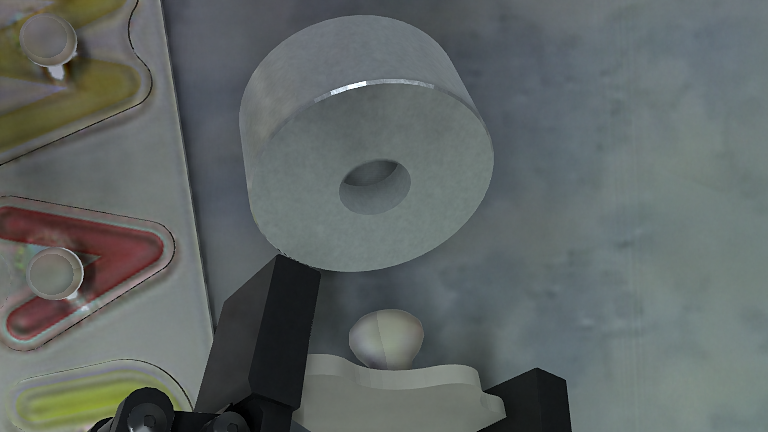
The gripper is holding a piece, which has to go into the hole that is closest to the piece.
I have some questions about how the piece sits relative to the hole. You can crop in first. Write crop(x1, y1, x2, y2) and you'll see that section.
crop(60, 2, 490, 432)
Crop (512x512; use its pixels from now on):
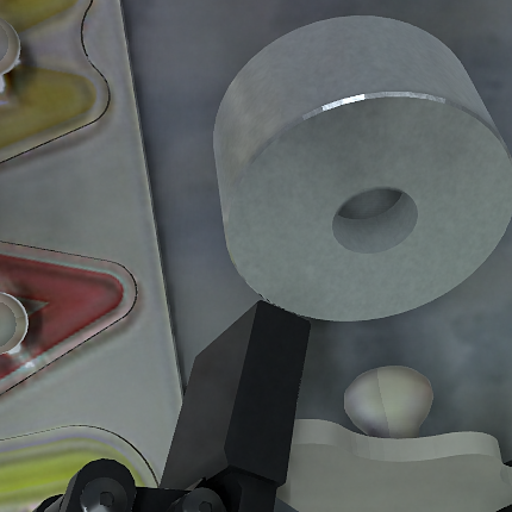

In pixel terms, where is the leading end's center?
(385, 375)

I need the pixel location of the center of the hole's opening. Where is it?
(375, 221)

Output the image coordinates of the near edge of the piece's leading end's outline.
(378, 359)

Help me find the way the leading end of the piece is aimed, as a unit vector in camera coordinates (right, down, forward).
[-0.13, -0.82, 0.55]

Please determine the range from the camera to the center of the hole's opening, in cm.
14.8 cm

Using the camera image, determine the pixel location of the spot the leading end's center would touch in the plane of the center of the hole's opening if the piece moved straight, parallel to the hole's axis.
(341, 218)

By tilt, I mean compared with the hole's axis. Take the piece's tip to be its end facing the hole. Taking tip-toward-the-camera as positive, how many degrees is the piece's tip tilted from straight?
11 degrees

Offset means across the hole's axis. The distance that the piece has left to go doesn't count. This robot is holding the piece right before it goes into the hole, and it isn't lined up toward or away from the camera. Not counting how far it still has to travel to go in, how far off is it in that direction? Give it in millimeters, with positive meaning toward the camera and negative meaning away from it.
+2.8 mm

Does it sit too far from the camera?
No.

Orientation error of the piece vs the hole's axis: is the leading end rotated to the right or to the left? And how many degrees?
7 degrees right
